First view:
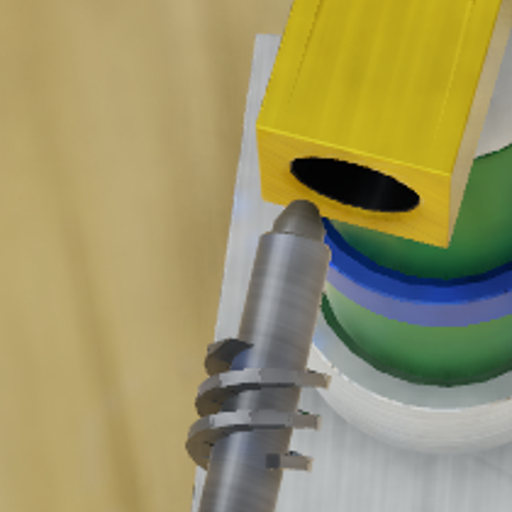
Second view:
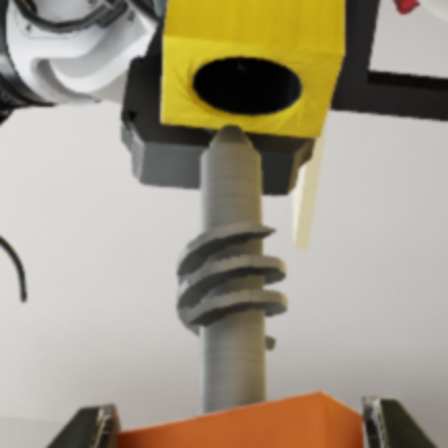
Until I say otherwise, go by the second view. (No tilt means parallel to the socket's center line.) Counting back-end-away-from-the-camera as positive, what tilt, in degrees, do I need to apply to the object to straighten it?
4 degrees
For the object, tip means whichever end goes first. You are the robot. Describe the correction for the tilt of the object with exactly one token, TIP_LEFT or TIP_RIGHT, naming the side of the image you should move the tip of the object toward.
TIP_RIGHT
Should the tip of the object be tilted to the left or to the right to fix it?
The tip should be tilted to the right.
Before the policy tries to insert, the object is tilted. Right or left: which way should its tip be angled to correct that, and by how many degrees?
Right, 4 degrees
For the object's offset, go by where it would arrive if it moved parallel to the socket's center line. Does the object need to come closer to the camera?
Yes.
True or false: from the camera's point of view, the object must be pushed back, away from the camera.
False
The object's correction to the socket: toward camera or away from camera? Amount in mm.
Toward camera, 4 mm.
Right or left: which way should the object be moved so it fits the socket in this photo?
right
